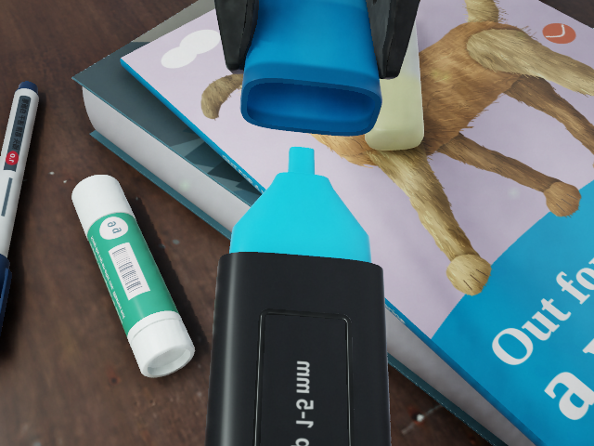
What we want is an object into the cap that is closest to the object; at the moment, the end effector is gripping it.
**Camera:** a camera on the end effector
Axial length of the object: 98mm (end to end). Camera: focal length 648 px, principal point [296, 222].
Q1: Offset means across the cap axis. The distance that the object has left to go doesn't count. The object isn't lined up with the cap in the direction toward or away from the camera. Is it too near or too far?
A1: Too far
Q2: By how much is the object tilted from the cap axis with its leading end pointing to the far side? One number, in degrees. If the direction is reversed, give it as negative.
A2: -7.5
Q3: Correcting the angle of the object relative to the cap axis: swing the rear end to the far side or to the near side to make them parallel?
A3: Near side
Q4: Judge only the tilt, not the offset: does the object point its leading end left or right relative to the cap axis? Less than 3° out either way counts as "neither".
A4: neither
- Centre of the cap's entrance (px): [310, 108]
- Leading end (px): [301, 146]
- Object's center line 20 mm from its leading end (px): [300, 243]
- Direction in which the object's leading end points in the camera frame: [0.02, -0.88, 0.48]
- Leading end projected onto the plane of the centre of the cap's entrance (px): [301, 111]
